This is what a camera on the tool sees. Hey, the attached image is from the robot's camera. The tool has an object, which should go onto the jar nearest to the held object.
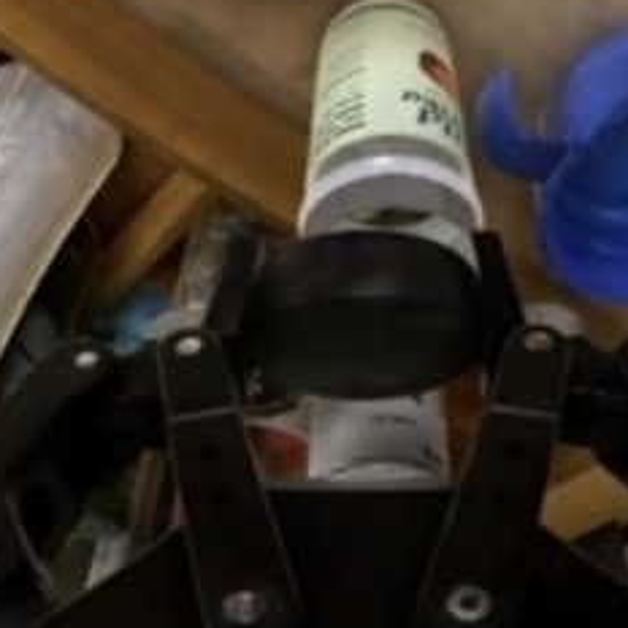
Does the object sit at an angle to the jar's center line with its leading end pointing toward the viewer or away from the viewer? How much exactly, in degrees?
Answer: toward, 9 degrees
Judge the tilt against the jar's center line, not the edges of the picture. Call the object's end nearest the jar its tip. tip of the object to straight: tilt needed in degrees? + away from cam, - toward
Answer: +9°
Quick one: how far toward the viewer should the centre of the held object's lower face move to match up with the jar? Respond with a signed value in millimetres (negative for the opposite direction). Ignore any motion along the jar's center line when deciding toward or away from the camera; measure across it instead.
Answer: -6.5
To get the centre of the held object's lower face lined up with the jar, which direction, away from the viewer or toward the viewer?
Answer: away
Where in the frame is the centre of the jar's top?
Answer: [392, 271]
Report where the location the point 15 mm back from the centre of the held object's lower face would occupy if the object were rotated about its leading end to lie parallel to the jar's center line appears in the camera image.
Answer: [364, 348]
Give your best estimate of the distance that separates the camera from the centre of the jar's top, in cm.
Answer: 17.9 cm
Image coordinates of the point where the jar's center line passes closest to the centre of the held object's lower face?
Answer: [393, 313]
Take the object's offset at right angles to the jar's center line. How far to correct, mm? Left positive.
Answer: -6.4 mm
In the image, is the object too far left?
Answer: Yes
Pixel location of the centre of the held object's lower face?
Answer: [364, 295]
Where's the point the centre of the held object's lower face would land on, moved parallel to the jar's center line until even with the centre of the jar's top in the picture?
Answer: [364, 253]
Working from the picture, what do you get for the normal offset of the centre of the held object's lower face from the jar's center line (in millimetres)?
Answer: 9.2 mm
